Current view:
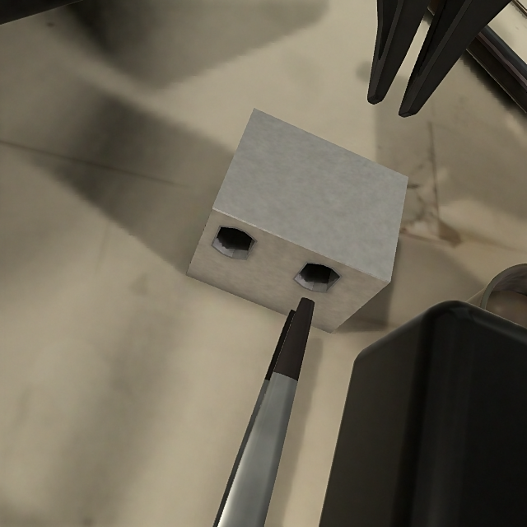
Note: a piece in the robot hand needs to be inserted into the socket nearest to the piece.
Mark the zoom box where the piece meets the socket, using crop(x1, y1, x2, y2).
crop(220, 230, 430, 440)
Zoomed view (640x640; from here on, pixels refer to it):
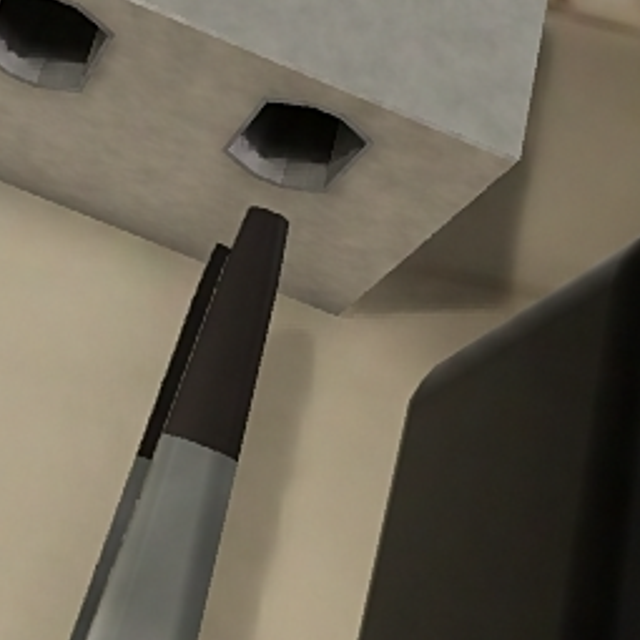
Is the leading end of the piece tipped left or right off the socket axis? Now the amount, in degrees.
Right, 1 deg
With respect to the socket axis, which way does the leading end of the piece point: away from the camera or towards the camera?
Towards
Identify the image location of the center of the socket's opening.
(296, 146)
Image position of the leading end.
(250, 233)
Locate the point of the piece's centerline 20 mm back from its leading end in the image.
(208, 380)
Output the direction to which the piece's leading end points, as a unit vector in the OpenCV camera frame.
[0.29, -0.83, 0.48]
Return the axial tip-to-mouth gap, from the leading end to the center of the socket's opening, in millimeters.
13.9 mm
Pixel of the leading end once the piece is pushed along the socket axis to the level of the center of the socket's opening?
(275, 142)
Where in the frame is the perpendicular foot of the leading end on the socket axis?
(272, 239)
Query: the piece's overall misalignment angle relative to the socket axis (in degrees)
4 deg
